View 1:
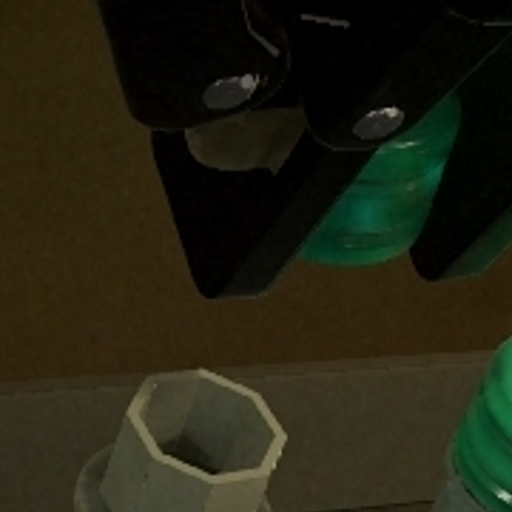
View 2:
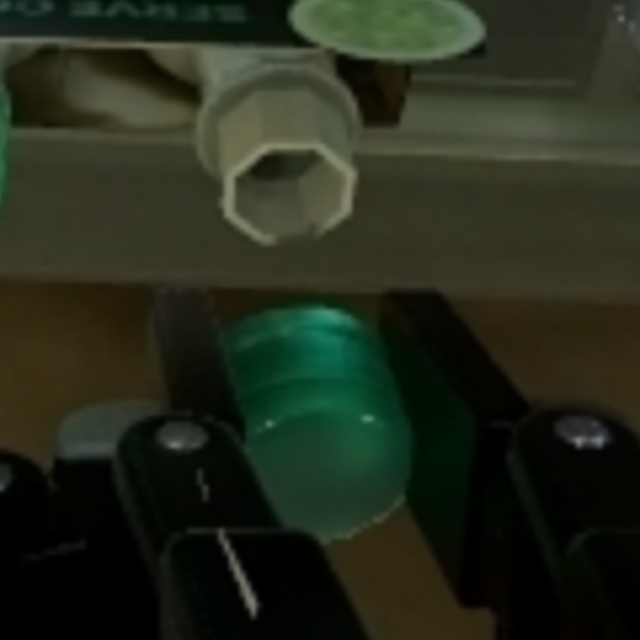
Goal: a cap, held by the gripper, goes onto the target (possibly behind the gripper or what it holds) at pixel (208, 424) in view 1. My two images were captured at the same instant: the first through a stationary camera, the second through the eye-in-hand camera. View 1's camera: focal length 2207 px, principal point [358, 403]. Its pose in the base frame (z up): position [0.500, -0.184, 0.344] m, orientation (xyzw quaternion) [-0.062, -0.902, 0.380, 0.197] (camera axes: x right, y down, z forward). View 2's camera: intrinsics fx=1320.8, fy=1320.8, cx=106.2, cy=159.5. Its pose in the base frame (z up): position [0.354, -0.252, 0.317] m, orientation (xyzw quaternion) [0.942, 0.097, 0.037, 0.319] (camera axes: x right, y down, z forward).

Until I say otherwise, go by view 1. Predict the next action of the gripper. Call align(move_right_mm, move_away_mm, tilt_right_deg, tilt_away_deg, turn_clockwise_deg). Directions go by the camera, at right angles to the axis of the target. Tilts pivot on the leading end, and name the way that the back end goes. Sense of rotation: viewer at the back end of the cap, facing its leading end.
align(-2.3, -3.4, 2, 1, 0)
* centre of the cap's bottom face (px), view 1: [316, 195]
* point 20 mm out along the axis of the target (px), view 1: [253, 304]
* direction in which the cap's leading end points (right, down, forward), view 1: [-0.28, 0.70, 0.65]
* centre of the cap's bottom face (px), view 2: [289, 376]
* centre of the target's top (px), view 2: [288, 194]
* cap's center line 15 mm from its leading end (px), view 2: [309, 469]
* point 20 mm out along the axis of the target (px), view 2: [305, 286]
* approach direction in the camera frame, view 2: [-0.01, -0.61, 0.79]
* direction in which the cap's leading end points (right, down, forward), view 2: [-0.04, -0.61, 0.79]
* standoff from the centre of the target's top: 35 mm
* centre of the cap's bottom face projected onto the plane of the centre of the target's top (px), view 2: [261, 200]
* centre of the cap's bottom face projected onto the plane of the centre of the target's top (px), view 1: [231, 414]
